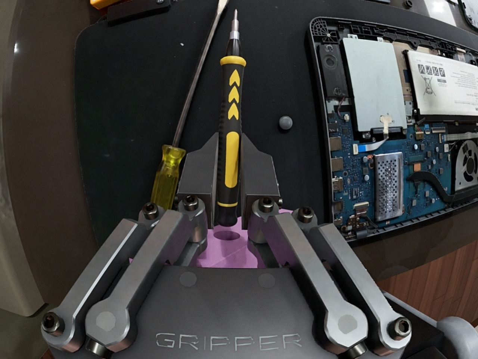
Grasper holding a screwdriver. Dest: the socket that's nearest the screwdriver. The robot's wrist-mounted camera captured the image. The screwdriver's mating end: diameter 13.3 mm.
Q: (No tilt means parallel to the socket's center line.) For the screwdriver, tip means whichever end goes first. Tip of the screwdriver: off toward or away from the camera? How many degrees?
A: Away, 5°
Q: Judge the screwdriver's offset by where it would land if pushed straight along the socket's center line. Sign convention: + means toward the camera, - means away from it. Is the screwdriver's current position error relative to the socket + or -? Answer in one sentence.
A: The error is +.
